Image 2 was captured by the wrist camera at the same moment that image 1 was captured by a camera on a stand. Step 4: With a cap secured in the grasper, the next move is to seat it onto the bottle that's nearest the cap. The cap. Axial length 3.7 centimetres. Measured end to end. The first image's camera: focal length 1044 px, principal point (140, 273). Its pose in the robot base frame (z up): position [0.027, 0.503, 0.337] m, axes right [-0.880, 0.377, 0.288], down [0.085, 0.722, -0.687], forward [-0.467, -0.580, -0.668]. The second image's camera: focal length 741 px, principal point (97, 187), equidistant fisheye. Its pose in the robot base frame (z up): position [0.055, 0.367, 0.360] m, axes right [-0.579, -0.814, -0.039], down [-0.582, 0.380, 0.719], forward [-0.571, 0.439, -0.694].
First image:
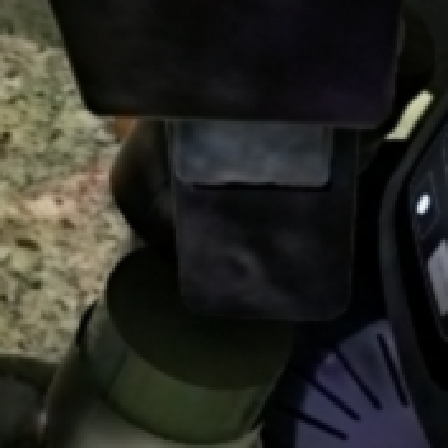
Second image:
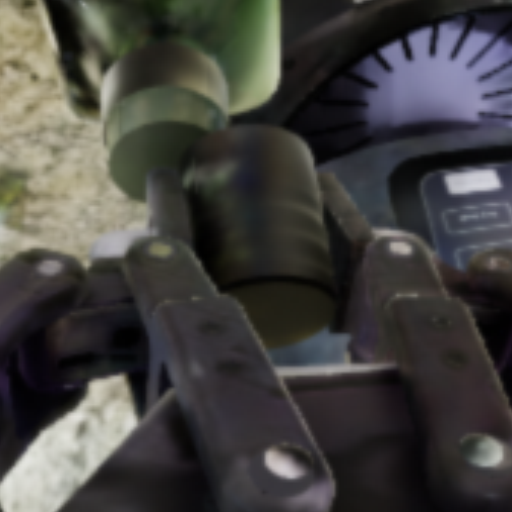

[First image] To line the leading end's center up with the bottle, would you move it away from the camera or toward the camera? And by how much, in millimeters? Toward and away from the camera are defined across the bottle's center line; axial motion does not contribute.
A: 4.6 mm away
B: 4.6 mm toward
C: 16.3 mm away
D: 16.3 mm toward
D
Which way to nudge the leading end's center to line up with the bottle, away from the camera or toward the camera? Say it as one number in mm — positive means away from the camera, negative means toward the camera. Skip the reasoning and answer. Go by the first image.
-16.3
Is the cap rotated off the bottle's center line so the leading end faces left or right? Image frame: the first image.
Left
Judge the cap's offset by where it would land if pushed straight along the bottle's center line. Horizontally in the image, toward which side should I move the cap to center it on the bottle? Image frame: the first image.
The right.
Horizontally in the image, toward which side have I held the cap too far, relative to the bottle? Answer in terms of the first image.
The left.
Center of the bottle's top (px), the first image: (200, 312)
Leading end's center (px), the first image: (206, 208)
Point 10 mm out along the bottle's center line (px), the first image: (225, 262)
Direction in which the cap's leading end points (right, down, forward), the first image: [-0.39, 0.66, 0.64]
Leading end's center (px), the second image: (244, 170)
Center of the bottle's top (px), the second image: (167, 166)
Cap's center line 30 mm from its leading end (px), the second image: (259, 287)
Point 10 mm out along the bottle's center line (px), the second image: (168, 197)
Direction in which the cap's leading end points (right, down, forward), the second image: [0.02, -0.79, 0.61]
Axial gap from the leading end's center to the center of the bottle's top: 4.5 mm
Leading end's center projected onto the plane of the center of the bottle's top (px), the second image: (242, 156)
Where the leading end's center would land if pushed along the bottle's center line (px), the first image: (196, 229)
